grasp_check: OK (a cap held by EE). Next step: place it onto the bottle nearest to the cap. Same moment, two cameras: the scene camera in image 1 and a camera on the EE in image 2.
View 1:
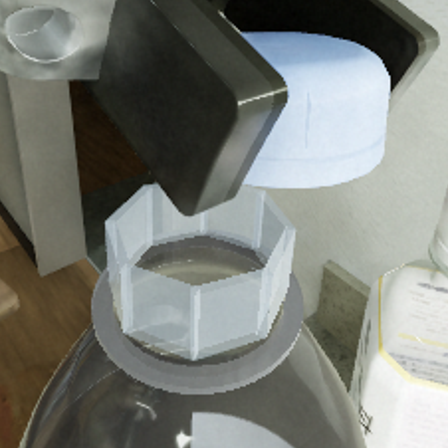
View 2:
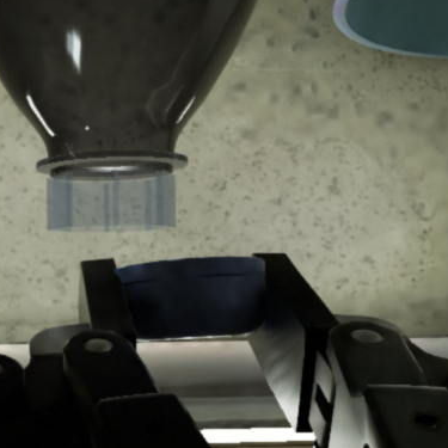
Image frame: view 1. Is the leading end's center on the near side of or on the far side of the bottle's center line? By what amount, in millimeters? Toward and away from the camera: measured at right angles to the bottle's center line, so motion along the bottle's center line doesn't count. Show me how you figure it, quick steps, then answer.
View 1: leading end at [277, 142], bottle at [202, 224]
View 2: leading end at [185, 266], bottle at [111, 229]
Let g be the gap along the axis, d the offset away from view 1's camera, and s the offset to the right in view 1
s ≈ 10.5 mm
In view 1 it looks 12.6 mm out along the axis: 0.8 g + 0.6 d - 0.05 s = 12.6
In view 2 it looks 8.0 mm out along the axis: 1.0 g - 0.03 d + 0.04 s = 8.0
Solving: g = 7.9 mm, d = 11.3 mm
Answer: Far side, 11.3 mm

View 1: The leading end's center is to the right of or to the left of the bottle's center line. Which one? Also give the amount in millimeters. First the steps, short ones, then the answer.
Leading end at [277, 142], bottle at [202, 224]
Gap along the axis ≈ 7.9 mm
Pushed straight on, it lands at [273, 185]
Its miss has a component of 68.8 px right
Scale that way ≈ 6.57 px/mm
Offset = 68.8 / 6.57 = 10.5 mm
Answer: Right, 10.5 mm

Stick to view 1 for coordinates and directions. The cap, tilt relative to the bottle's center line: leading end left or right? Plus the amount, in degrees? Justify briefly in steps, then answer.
Leading end at [277, 142]
10 mm back along its center line: [280, 80]
If it were straight, that would be at [282, 82]
The difference has a component of 2.5 px left
At about 6.75 px/mm, that's 2.5 / 6.75 = 0.4 mm
Its rear end leans asin(0.4 / 10) = 2° that way, so its leading end points right
Answer: Right, 2°

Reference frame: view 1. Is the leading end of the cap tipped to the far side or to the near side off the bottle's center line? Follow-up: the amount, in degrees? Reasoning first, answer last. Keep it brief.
If it were straight, the cap would be seen about 62° from end-on
It's seen about 68° from end-on
Its rear end leans 68 - 62 = 6° to the far side, so its leading end points to the near side
Answer: Near side, 6°
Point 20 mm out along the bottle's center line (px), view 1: [204, 95]
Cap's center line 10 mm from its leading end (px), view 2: [189, 313]
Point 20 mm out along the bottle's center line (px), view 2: [112, 323]
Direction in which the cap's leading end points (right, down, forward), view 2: [-0.06, -0.99, 0.11]
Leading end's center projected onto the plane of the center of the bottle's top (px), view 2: [184, 228]
